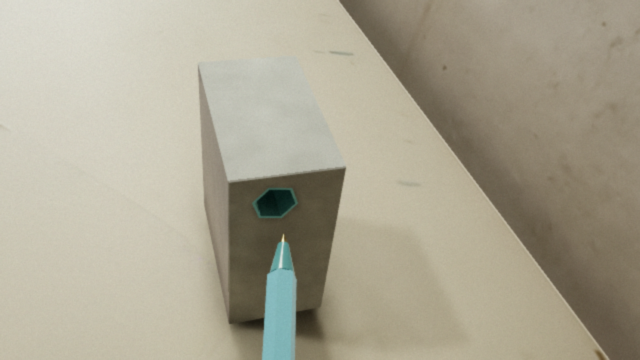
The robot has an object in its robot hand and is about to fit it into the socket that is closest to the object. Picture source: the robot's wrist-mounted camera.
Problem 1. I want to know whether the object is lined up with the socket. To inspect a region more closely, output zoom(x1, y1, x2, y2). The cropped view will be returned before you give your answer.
zoom(170, 90, 400, 320)
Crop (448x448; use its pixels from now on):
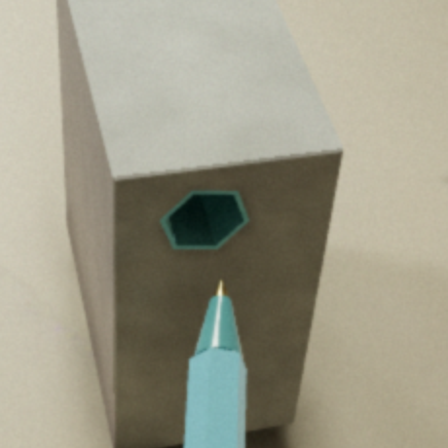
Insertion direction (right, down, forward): [-0.28, -0.69, 0.67]
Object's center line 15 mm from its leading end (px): [217, 370]
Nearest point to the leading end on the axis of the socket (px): [230, 300]
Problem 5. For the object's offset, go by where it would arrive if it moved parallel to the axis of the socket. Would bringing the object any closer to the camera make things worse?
Yes
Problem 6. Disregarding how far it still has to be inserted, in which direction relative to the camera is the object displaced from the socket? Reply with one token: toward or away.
toward
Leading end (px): [221, 281]
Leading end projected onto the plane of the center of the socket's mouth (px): [195, 200]
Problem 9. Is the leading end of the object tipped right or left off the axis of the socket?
Right
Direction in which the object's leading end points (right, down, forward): [-0.01, -0.74, 0.68]
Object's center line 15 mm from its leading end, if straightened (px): [247, 364]
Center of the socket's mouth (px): [205, 220]
